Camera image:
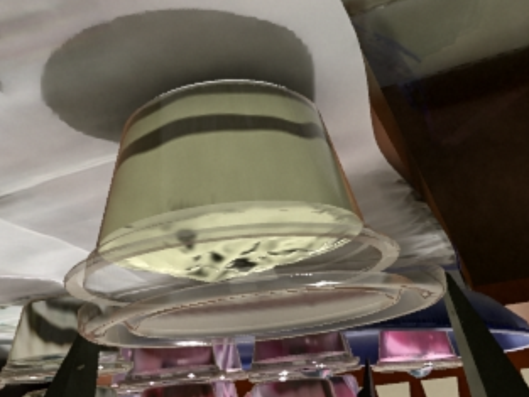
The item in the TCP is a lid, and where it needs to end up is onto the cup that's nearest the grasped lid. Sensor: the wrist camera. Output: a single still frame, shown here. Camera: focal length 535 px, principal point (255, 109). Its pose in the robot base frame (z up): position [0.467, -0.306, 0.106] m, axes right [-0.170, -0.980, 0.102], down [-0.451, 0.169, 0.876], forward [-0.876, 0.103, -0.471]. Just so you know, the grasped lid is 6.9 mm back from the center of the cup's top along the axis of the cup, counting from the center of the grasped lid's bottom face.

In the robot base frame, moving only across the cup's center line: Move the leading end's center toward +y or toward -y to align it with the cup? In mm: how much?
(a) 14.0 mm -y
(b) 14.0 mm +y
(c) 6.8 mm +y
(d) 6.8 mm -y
c
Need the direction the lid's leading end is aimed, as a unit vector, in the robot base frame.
[-0.01, 0.00, -1.00]
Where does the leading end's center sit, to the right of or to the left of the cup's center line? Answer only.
Right
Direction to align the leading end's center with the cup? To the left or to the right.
Left
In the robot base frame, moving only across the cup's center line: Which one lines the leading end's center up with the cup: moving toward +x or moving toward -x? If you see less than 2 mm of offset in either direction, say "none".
-x
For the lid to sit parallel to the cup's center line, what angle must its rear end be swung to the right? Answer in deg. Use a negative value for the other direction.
0
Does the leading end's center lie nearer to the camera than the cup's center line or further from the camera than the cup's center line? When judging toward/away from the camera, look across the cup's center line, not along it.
Nearer
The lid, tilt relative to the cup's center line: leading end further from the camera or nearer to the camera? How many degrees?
1 degree further
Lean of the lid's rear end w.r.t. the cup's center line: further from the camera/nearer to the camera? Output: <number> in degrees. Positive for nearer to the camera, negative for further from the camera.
1
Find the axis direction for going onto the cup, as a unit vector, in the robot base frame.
[0.00, 0.00, -1.00]
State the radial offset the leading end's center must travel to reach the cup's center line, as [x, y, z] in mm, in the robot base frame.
[-4.8, 6.8, 0.0]
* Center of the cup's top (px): (235, 278)
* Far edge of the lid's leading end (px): (262, 325)
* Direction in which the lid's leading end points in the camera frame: [-0.10, -0.87, 0.48]
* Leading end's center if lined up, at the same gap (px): (238, 308)
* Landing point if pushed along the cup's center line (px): (260, 271)
